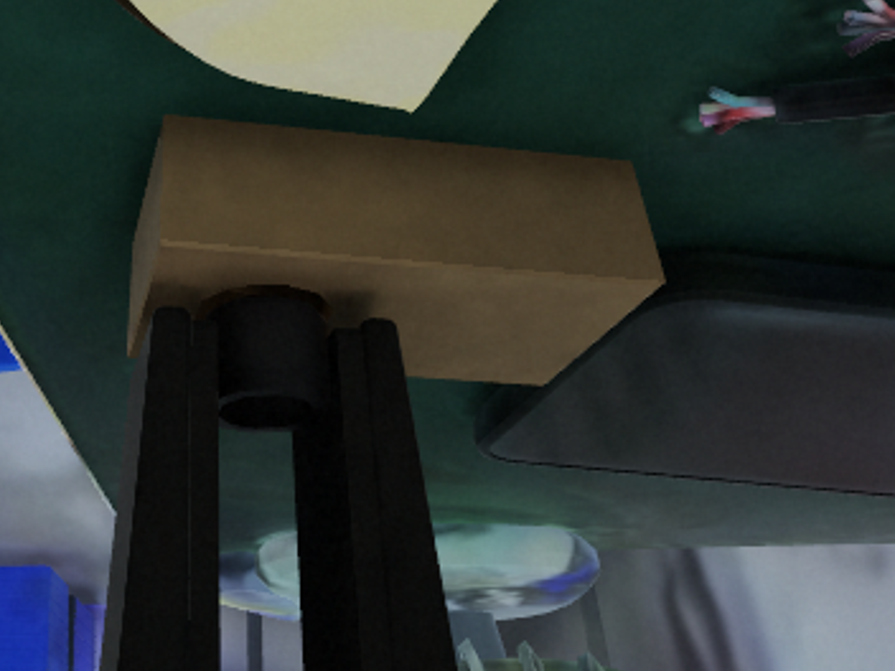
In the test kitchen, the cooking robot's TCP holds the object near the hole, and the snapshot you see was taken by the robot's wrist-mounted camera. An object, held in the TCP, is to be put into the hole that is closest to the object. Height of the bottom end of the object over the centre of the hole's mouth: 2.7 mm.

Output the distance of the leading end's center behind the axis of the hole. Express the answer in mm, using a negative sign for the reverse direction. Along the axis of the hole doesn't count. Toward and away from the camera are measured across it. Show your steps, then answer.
Leading end at [262, 321], hole at [264, 314]
Gap along the axis ≈ 2.7 mm
Pushed straight in, it lands at [262, 300]
Its miss has a component of 13.5 px toward the viewer
Scale that way ≈ 3.47 px/mm
Offset = 13.5 / 3.47 = 3.9 mm
Final answer: -3.9
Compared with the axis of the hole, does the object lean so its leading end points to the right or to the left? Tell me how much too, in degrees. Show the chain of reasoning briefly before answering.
Leading end at [262, 321]
10 mm back along its center line: [266, 405]
If it were straight, that would be at [265, 405]
The difference has a component of 1.3 px to the right
At about 8.87 px/mm, that's 1.3 / 8.87 = 0.1 mm
Its rear end leans asin(0.1 / 10) = 1° that way, so its leading end points to the left
Final answer: Left, 1°
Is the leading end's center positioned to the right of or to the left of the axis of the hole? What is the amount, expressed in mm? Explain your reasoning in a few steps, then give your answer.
Leading end at [262, 321], hole at [264, 314]
Gap along the axis ≈ 2.7 mm
Pushed straight in, it lands at [262, 300]
Its miss has a component of 2.0 px to the left
Scale that way ≈ 8.22 px/mm
Offset = 2.0 / 8.22 = 0.2 mm
Final answer: Left, 0.2 mm
